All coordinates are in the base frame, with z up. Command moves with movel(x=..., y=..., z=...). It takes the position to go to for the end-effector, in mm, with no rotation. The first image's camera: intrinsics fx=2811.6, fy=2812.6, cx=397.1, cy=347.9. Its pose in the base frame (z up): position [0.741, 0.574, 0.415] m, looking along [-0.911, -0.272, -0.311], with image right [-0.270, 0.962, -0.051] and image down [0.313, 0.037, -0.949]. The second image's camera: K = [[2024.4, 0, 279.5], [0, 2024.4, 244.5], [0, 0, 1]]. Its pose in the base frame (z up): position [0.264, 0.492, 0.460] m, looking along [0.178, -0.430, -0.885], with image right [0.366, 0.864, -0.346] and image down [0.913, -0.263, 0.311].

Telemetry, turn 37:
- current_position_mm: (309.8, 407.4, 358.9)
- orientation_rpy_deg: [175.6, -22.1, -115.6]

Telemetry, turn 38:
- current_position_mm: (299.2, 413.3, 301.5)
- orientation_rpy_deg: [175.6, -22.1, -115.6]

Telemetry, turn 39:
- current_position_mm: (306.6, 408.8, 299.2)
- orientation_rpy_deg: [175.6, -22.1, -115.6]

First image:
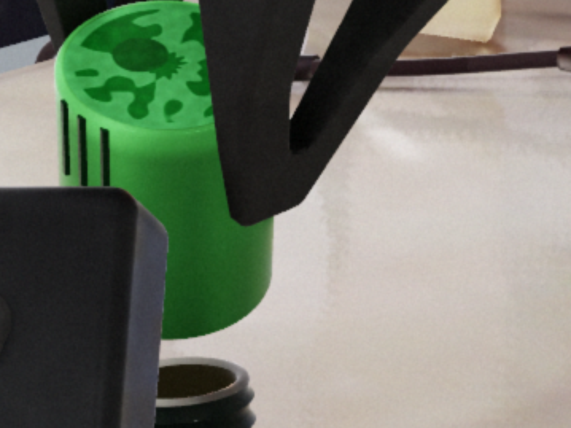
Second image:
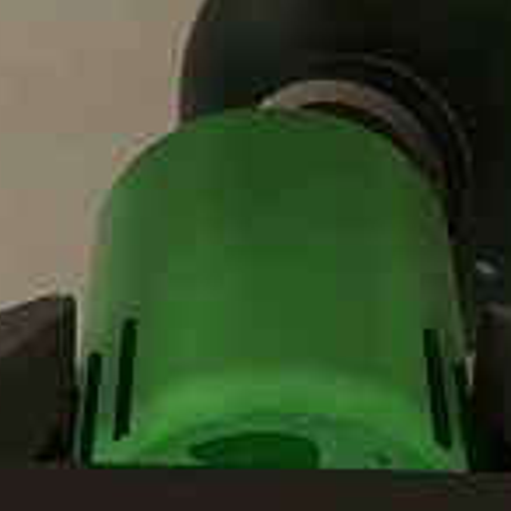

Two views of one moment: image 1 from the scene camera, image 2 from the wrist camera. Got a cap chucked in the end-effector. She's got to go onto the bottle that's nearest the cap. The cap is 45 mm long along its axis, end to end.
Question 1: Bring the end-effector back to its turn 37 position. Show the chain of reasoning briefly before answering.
Now at (306.6, 408.8, 299.2)
Move by (3.2, -1.4, 59.7)
x: 306.6 + 3.2 = 309.8
y: 408.8 - 1.4 = 407.4
z: 299.2 + 59.7 = 358.9
Answer: movel(x=309.8, y=407.4, z=358.9)

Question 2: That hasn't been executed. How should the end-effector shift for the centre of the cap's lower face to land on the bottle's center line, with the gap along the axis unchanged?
movel(x=305.8, y=409.0, z=299.2)
